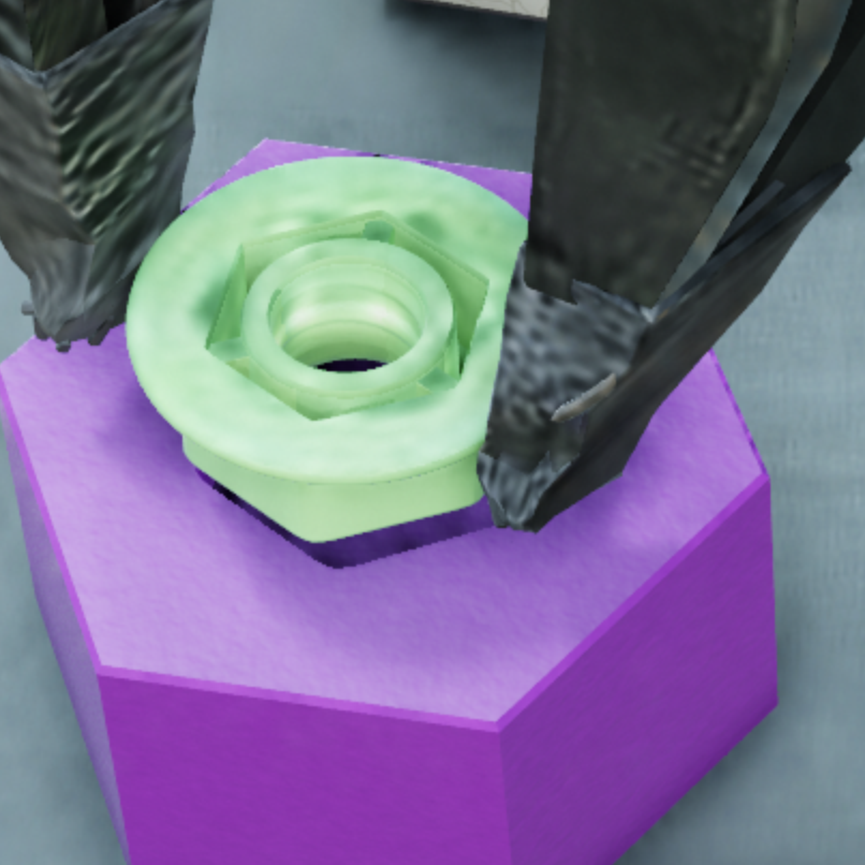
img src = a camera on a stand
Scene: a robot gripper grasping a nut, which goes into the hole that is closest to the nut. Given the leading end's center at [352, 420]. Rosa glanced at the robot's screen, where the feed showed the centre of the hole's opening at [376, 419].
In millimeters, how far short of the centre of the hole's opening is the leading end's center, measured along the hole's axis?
3 mm
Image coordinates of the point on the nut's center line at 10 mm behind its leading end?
[348, 333]
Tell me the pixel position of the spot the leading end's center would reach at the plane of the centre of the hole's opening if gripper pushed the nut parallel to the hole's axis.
[355, 444]
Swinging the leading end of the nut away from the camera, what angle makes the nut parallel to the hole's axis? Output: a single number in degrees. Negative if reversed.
4
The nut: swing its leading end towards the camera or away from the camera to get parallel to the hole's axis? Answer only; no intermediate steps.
Away
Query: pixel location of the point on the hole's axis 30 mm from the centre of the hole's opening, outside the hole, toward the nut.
[348, 178]
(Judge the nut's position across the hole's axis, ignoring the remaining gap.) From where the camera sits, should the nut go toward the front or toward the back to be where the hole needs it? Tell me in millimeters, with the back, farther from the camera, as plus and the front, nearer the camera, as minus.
+2 mm
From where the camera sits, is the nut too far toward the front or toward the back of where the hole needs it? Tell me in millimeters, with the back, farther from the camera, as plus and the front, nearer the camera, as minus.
-2 mm
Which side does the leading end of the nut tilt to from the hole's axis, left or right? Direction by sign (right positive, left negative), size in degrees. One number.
-3
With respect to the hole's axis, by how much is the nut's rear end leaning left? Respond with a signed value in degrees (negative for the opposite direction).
-3
